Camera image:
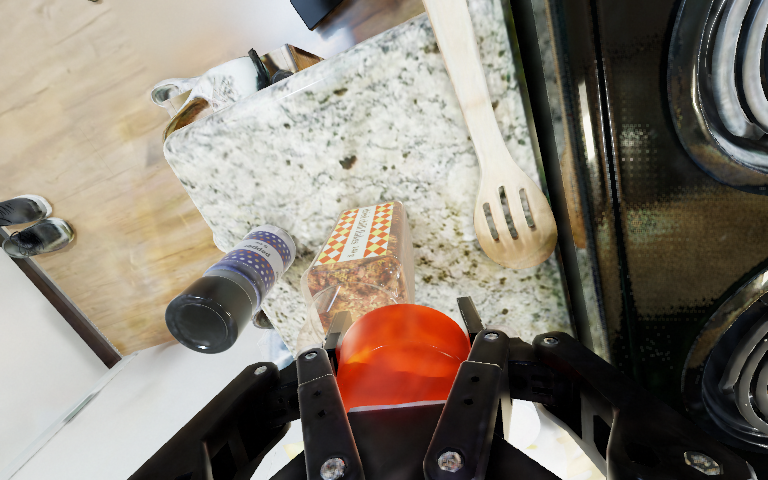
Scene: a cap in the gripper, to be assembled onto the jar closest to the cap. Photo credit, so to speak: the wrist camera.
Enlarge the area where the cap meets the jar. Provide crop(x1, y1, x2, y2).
crop(230, 110, 600, 480)
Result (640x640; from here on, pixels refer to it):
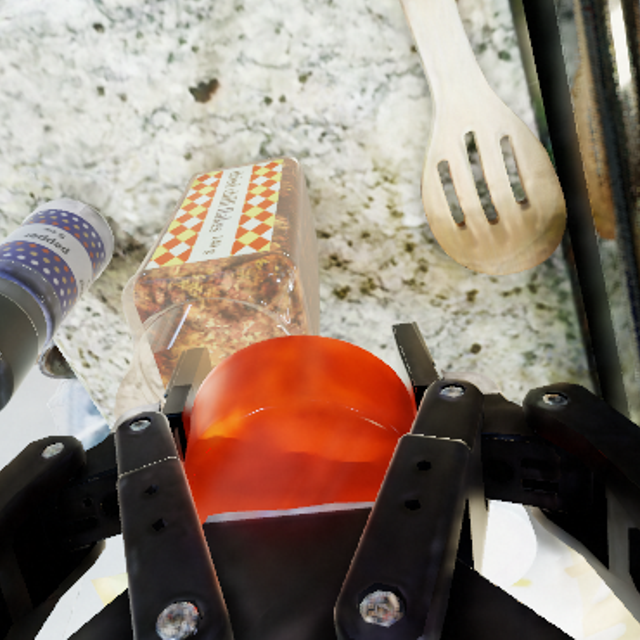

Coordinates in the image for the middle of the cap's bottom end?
[302, 424]

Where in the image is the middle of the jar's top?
[207, 423]

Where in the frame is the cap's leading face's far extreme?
[290, 501]

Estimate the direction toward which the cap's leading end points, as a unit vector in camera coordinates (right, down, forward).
[0.04, -0.42, 0.91]

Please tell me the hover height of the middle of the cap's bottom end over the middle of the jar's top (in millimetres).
3.3 mm

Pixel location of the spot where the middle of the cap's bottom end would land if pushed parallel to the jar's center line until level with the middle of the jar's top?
[302, 415]

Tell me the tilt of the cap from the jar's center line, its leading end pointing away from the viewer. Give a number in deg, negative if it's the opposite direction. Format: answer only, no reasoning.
0

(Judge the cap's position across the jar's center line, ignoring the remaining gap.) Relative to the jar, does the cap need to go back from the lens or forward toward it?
Back from the lens, 6.4 mm.

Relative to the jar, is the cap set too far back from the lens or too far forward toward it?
Too far forward toward the lens, 6.4 mm.
